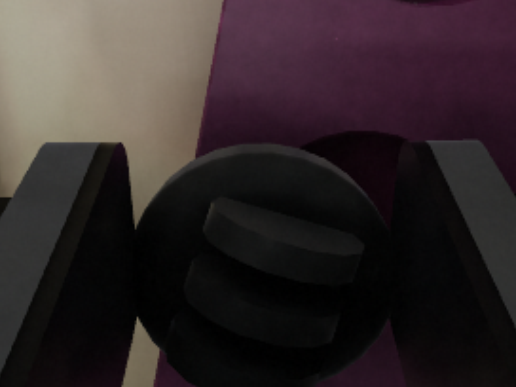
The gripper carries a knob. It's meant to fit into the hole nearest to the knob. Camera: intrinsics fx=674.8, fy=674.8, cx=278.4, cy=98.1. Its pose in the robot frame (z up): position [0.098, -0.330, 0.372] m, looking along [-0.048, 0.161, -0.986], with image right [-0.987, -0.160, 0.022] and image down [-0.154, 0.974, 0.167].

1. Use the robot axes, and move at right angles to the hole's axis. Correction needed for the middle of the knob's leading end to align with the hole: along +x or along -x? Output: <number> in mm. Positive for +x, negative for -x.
-13.7

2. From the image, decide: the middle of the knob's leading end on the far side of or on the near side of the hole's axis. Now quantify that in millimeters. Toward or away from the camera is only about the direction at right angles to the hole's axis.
4.8 mm to the near side

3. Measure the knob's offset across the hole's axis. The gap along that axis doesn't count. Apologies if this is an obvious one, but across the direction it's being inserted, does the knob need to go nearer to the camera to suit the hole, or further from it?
further

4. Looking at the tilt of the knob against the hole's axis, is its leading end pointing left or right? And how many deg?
2 degrees left

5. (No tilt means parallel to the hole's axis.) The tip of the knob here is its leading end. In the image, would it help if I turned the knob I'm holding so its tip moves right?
Yes

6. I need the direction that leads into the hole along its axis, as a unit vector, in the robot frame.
[0.00, 0.00, -1.00]

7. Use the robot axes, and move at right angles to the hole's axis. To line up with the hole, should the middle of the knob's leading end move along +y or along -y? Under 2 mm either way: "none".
none

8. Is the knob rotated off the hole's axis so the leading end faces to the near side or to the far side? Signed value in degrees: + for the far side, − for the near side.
5

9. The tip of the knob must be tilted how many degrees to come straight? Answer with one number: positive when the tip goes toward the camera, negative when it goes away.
+5°
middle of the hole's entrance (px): (362,228)
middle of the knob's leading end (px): (262,251)
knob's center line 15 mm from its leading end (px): (264,300)
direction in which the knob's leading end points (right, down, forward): [-0.03, -0.08, 1.00]
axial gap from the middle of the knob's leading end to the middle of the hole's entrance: 12.6 mm
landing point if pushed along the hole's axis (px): (263,214)
